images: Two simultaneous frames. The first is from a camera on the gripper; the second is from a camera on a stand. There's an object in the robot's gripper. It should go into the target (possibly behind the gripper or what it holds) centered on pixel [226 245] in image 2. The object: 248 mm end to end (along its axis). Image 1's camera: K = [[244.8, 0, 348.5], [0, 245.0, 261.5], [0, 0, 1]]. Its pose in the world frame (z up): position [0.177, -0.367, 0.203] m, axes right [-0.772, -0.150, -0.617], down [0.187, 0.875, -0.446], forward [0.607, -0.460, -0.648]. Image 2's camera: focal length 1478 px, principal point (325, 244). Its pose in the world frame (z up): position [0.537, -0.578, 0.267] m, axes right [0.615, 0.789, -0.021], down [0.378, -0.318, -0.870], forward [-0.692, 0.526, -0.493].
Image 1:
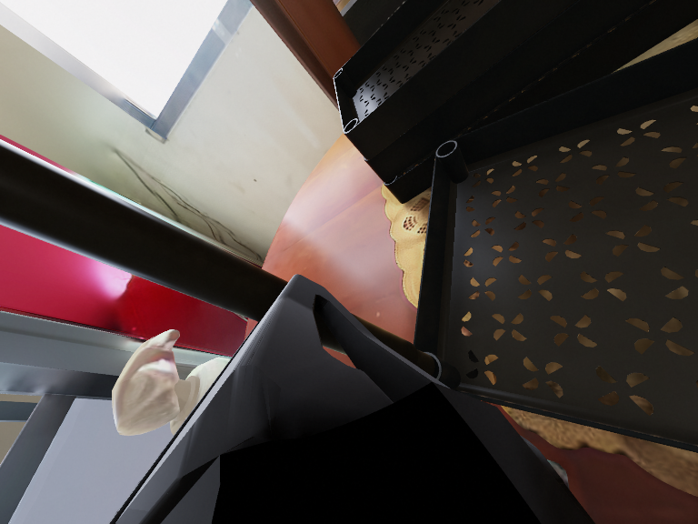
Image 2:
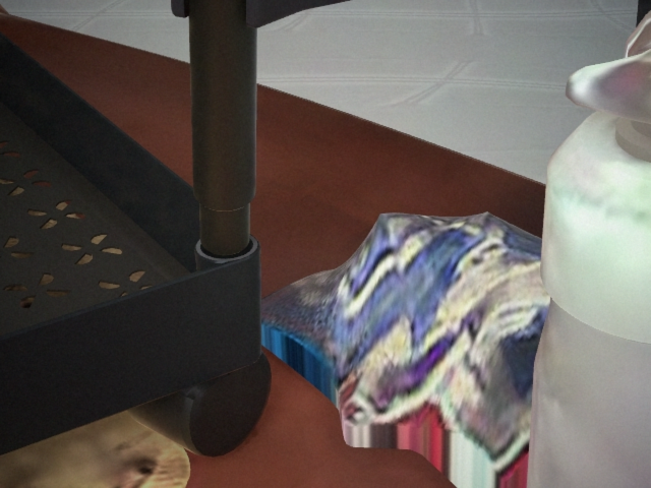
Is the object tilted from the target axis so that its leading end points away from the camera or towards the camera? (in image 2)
Away
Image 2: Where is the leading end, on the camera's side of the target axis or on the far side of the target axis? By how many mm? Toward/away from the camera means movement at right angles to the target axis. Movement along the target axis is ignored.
0 mm
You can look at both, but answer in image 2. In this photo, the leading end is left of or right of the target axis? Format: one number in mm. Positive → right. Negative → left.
0
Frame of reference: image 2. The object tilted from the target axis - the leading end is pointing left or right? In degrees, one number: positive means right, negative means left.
-2
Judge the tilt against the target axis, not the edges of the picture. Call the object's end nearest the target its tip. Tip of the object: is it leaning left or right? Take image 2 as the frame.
Left.
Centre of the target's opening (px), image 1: (425, 368)
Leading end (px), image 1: (424, 366)
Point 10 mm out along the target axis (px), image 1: (417, 365)
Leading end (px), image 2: (224, 240)
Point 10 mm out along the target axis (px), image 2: (224, 214)
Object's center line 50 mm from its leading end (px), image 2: (223, 91)
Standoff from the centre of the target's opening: 2 mm
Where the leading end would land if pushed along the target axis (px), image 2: (225, 246)
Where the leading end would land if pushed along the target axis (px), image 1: (425, 367)
